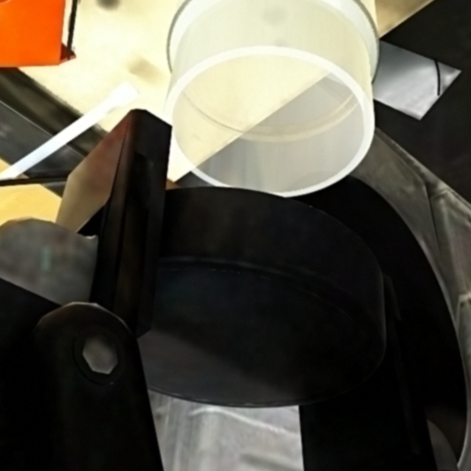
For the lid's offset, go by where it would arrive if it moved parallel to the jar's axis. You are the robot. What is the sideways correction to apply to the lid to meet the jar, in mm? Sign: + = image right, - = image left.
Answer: +4.5 mm

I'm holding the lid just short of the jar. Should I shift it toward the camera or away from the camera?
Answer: I should shift it toward the camera.
